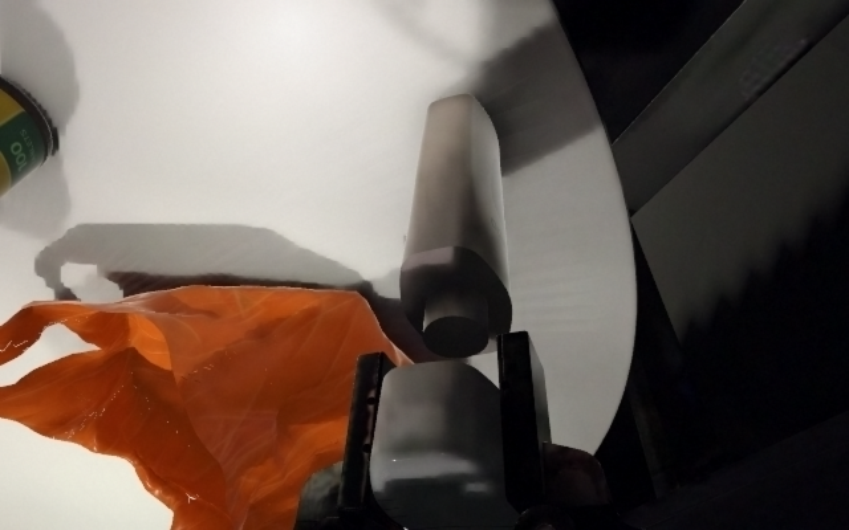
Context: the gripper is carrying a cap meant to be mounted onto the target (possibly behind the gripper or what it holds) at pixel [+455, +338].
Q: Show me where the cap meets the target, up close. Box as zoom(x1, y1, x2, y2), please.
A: zoom(230, 180, 580, 530)
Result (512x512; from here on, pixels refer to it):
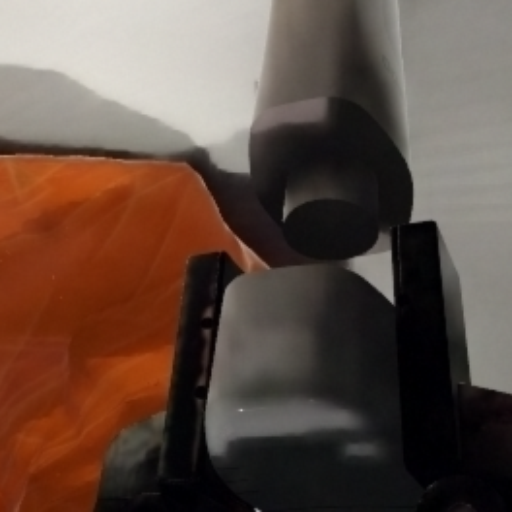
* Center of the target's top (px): (330, 232)
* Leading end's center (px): (324, 348)
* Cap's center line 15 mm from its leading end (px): (319, 437)
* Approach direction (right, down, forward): [0.08, -0.67, 0.74]
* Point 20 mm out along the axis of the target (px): (325, 325)
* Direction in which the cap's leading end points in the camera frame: [0.09, -0.68, 0.73]
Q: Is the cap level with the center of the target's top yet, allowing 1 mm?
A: No
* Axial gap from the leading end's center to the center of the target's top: 23 mm
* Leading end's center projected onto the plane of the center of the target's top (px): (330, 237)
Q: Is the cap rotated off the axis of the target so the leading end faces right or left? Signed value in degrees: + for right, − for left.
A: 0.4
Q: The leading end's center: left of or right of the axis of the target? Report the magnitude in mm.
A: 0 mm
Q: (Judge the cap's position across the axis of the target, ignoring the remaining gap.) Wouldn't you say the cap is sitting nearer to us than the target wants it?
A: No
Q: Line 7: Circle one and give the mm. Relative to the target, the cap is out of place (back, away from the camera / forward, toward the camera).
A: Back, away from the camera, 2 mm
